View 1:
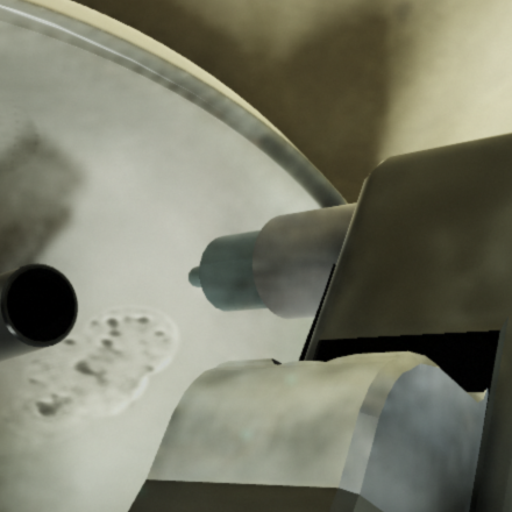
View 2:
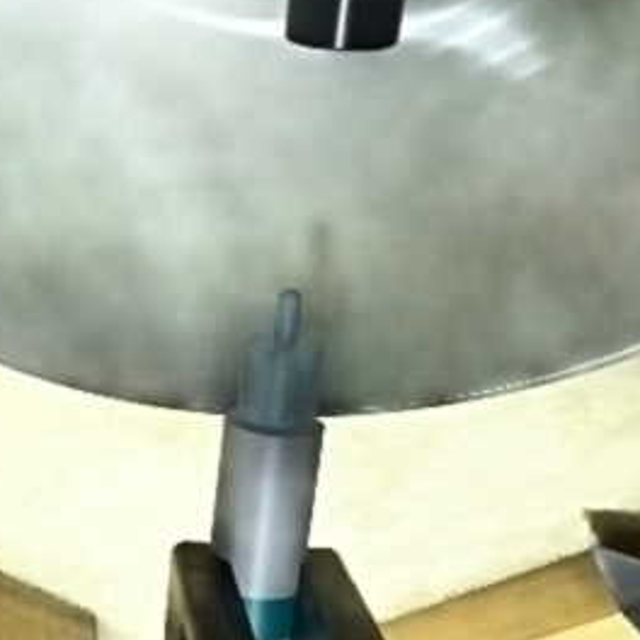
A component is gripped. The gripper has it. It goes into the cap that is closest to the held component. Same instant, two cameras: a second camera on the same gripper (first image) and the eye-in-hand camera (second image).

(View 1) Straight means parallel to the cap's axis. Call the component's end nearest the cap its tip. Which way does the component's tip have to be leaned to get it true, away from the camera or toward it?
Toward
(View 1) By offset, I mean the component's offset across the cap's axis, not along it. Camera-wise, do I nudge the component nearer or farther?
nearer
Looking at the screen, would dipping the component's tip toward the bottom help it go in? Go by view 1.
Yes
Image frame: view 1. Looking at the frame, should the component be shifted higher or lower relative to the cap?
Higher
